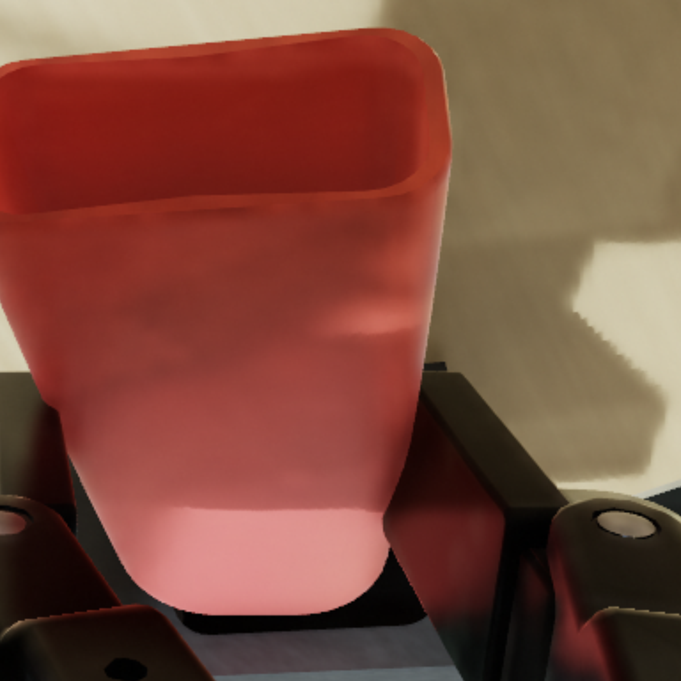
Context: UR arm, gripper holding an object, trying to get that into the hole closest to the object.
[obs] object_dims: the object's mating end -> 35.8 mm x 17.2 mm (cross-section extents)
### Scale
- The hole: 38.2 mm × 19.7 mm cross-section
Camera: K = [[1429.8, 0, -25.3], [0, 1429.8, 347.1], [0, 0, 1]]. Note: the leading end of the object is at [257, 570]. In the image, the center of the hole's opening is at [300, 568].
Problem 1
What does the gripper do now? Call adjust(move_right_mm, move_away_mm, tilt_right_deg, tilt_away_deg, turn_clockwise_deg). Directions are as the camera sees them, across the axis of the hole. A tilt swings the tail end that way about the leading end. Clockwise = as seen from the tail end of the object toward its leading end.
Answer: adjust(6.2, 0.1, -1, 4, -2)
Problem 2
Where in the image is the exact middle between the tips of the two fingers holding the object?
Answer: [218, 446]
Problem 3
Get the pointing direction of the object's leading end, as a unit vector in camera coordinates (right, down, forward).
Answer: [0.22, 0.50, 0.84]
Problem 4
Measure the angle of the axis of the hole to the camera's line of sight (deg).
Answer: 25.2
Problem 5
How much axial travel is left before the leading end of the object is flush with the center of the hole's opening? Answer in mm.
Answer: 1.2 mm
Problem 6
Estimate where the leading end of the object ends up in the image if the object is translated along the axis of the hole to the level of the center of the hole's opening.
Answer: [258, 574]
